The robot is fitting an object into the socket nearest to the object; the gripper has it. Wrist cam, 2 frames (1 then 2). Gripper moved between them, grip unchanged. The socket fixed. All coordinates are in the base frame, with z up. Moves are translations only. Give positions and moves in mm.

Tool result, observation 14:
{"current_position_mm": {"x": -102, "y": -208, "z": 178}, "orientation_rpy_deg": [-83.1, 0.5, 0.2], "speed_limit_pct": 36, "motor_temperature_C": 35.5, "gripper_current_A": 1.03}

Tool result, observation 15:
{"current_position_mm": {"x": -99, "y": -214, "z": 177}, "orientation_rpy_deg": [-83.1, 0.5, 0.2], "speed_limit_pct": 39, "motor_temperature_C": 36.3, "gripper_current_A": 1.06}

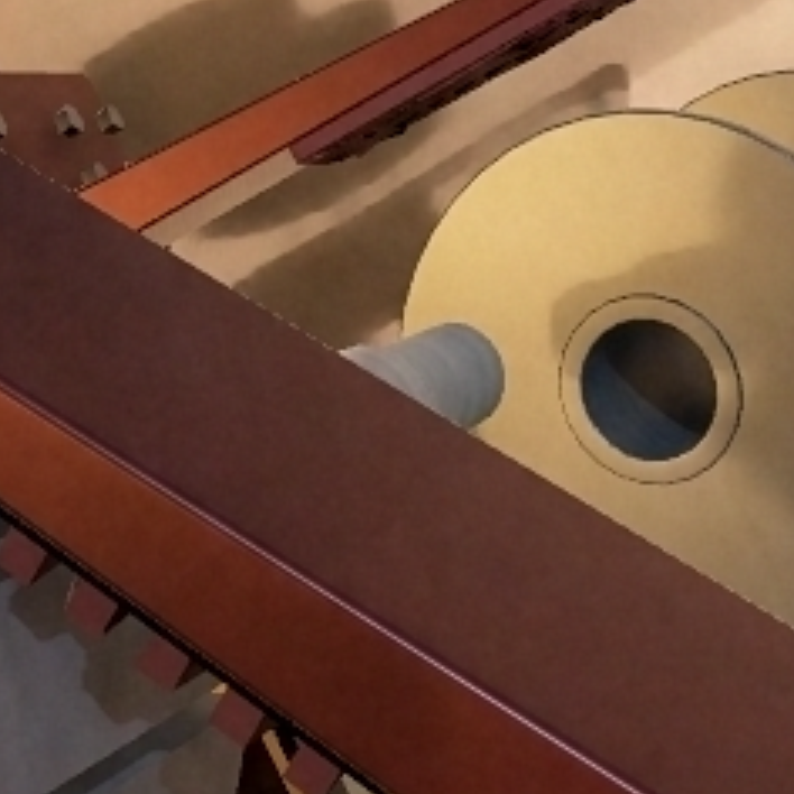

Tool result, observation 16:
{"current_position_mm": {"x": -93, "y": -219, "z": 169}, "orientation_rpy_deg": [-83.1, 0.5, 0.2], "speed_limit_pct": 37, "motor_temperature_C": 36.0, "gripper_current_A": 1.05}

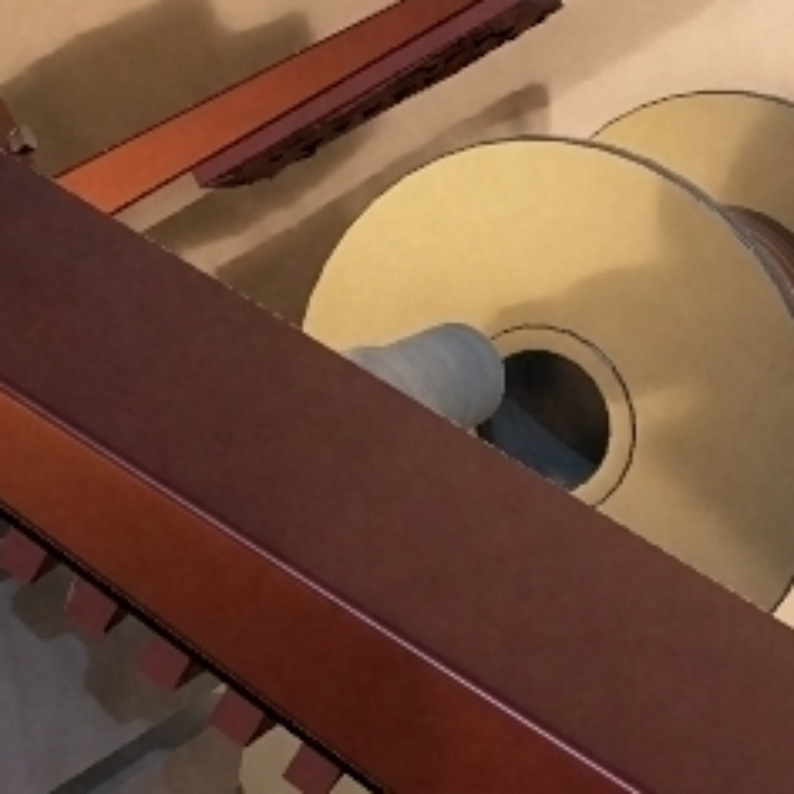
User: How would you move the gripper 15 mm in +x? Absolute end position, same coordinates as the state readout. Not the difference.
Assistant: {"x": -78, "y": -219, "z": 169}
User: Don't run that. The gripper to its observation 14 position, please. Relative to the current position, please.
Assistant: {"x": -9, "y": 11, "z": 9}
